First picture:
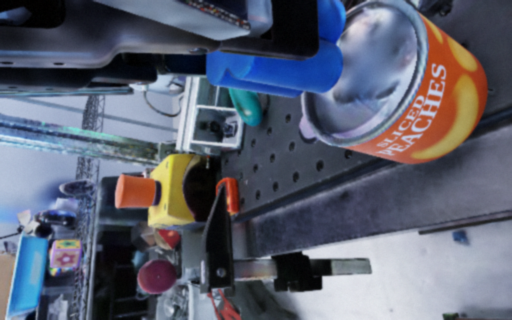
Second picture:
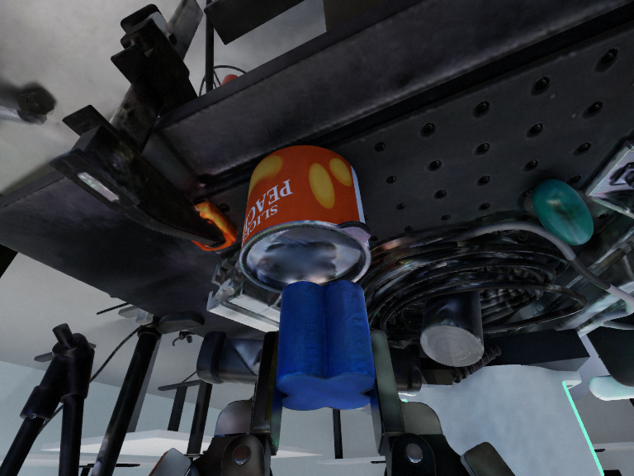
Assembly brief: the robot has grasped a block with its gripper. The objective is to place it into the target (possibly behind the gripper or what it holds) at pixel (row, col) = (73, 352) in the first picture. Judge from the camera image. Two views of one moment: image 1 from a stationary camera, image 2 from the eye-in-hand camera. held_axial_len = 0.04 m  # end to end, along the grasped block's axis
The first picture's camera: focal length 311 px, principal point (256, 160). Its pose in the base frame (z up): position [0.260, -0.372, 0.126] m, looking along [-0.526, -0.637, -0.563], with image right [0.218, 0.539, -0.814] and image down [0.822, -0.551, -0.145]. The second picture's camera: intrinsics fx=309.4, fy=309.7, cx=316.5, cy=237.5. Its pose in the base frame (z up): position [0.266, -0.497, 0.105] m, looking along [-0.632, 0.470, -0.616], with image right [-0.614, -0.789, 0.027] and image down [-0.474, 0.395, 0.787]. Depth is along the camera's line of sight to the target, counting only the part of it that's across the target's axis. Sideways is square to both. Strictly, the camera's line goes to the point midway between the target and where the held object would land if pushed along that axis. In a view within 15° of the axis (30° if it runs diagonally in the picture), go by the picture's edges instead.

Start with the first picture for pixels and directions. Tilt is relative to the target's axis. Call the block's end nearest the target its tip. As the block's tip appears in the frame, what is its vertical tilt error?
Tip tilted up
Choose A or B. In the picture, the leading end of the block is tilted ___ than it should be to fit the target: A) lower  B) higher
B
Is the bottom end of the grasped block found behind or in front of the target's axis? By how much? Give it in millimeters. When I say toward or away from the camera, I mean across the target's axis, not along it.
8.9 mm behind
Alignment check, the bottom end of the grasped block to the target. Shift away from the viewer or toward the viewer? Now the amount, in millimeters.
8.9 mm toward
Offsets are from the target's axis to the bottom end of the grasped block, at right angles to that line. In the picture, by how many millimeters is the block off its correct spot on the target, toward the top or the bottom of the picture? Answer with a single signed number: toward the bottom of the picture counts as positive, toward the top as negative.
-0.8 mm
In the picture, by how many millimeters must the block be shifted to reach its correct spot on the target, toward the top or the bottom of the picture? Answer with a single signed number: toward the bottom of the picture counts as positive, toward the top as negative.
+0.8 mm
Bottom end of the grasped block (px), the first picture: (310, 51)
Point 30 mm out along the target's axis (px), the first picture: (301, 50)
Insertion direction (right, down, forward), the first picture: [0.81, 0.14, 0.56]
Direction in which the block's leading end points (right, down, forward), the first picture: [0.82, 0.00, 0.57]
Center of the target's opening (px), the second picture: (306, 265)
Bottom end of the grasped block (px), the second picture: (322, 304)
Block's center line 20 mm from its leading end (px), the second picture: (323, 344)
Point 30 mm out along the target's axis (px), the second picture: (306, 323)
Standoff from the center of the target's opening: 19.1 mm
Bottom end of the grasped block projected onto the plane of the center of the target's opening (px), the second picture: (321, 269)
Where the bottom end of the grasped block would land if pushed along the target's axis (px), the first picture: (340, 66)
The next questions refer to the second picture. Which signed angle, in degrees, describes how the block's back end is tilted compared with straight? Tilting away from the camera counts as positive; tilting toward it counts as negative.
-8°
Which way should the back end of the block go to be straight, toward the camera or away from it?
Away from the camera, by 8°.
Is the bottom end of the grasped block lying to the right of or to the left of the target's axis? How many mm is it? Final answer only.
7.5 mm right
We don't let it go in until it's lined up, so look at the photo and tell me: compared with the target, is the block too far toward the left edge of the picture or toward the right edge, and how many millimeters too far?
Toward the right edge, 7.5 mm
